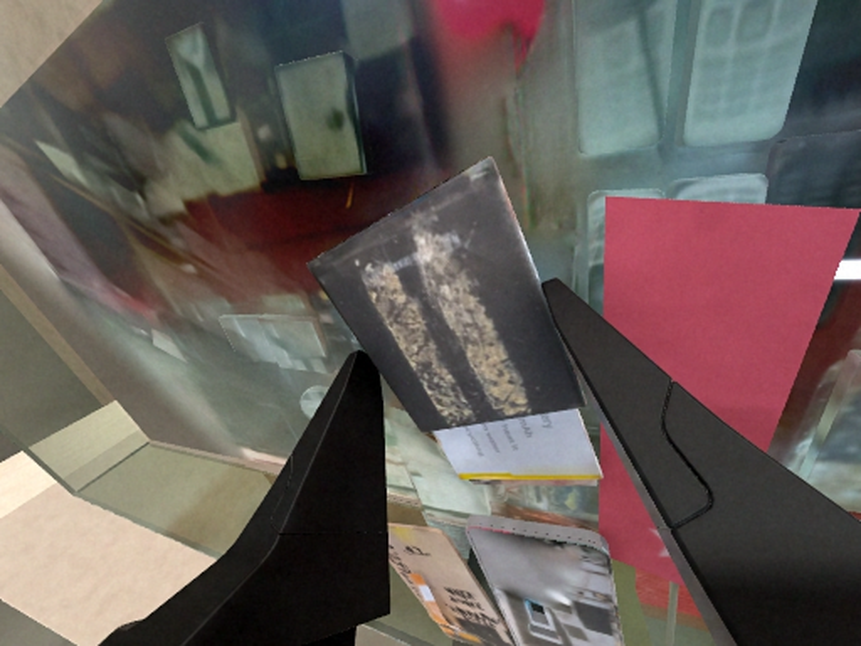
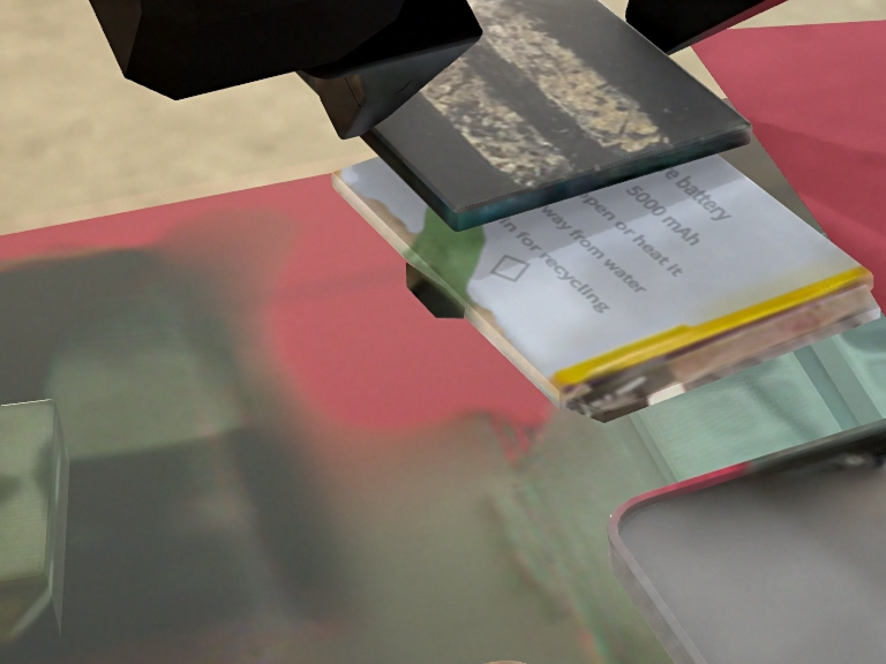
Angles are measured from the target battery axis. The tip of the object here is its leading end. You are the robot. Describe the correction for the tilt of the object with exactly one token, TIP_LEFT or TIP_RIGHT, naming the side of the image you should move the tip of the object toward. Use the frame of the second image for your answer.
TIP_RIGHT
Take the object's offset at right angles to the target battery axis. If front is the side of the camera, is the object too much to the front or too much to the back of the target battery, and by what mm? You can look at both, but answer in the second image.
Too much to the back, 34.5 mm.
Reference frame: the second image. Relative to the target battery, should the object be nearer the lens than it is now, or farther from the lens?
Nearer
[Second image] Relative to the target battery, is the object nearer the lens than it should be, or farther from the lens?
Farther
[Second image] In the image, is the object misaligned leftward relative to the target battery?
Yes
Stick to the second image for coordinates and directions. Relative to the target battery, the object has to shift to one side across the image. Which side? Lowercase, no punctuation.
right
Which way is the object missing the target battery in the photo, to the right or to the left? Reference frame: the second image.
It's missing it to the left.
